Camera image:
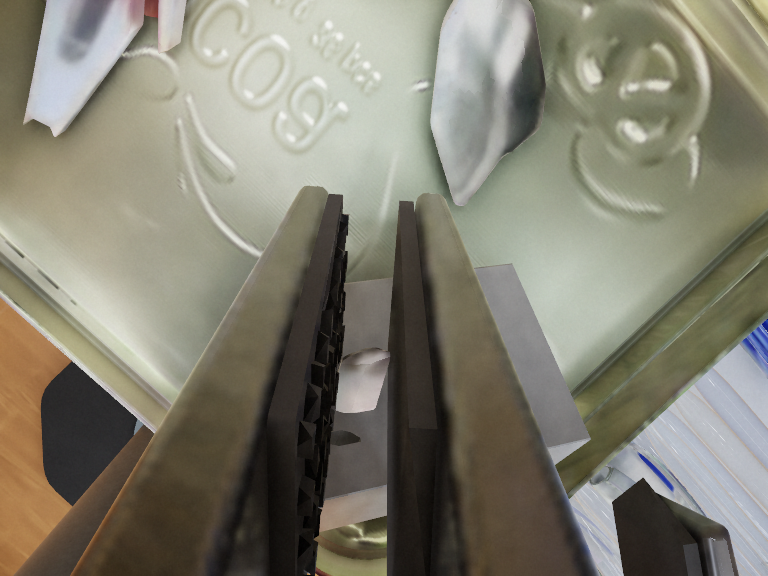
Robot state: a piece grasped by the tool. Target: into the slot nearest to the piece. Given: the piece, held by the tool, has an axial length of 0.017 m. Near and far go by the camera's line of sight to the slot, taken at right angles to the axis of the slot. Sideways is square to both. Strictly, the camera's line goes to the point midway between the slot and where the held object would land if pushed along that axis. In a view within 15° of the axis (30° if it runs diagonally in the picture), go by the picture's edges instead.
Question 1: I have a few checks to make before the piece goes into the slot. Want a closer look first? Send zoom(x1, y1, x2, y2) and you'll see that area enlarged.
zoom(210, 250, 490, 530)
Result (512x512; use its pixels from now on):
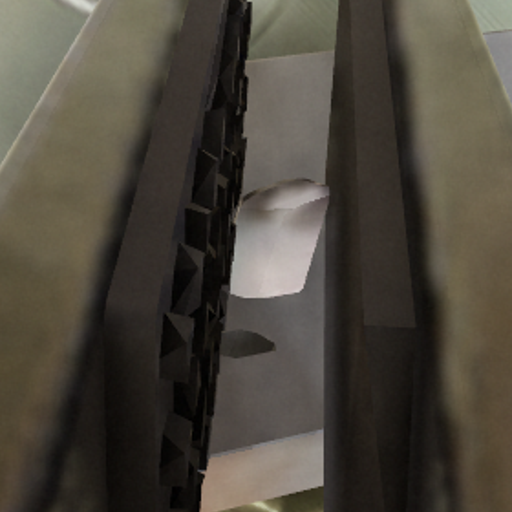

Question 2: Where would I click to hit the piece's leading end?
(258, 292)

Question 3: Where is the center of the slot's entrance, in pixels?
(237, 343)

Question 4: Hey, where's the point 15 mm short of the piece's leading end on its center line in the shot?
(286, 198)

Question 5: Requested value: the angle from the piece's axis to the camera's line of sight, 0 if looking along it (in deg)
29°

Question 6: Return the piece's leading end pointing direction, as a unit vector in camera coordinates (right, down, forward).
[-0.18, 0.62, 0.76]

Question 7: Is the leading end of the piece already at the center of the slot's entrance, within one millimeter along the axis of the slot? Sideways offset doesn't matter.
no

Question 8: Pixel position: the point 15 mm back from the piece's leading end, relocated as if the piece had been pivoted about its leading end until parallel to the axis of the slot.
(290, 216)

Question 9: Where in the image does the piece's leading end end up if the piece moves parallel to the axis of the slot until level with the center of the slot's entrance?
(213, 398)

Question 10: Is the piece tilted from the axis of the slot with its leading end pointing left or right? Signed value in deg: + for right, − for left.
3

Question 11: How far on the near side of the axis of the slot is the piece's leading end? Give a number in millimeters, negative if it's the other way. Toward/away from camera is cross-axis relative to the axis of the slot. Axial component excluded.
6.7

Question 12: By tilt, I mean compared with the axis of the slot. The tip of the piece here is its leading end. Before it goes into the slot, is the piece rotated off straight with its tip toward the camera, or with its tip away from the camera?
It's rotated with its tip toward the camera.

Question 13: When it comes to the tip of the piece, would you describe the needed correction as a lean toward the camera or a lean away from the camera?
Away
